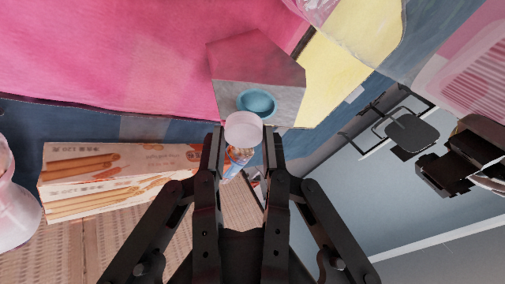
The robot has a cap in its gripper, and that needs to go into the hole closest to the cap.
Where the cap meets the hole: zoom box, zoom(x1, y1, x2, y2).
zoom(200, 70, 300, 170)
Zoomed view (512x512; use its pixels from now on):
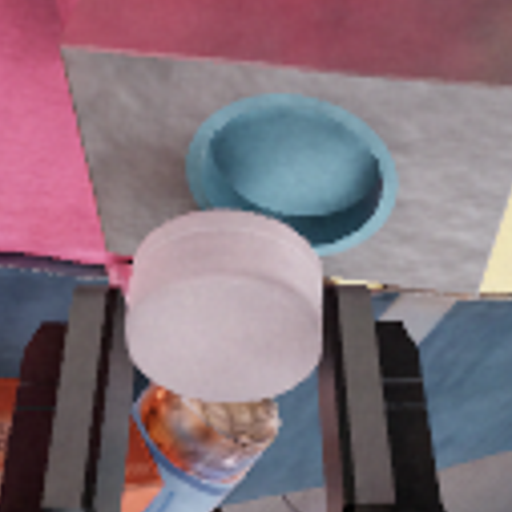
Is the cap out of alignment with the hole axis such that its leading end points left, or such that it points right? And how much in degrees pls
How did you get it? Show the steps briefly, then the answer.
Leading end at [227, 280]
10 mm back along its center line: [225, 325]
If it were straight, that would be at [217, 326]
The difference has a component of 7.8 px right
At about 6.08 px/mm, that's 7.8 / 6.08 = 1.3 mm
Its back end leans asin(1.3 / 10) = 7° that way, so its leading end points left
=> Left, 7 deg
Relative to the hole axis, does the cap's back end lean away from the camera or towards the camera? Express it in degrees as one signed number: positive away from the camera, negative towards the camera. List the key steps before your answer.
If it were straight, the cap would be seen about 51° from end-on
It's seen about 47° from end-on
Its back end leans 51 - 47 = 4° towards the camera, so its leading end points away from the camera
=> -4
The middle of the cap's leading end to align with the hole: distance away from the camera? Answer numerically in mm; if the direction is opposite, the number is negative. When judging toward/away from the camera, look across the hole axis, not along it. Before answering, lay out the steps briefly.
Leading end at [227, 280], hole at [290, 183]
Gap along the axis ≈ 23.3 mm
Pushed straight in, it lands at [249, 185]
Its miss has a component of 10.7 px away from the camera
Scale that way ≈ 3.99 px/mm
Offset = 10.7 / 3.99 = 2.7 mm
=> -2.7
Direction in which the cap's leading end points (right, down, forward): [0.01, -0.80, 0.60]
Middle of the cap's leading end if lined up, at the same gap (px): [272, 279]
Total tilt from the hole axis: 8 deg
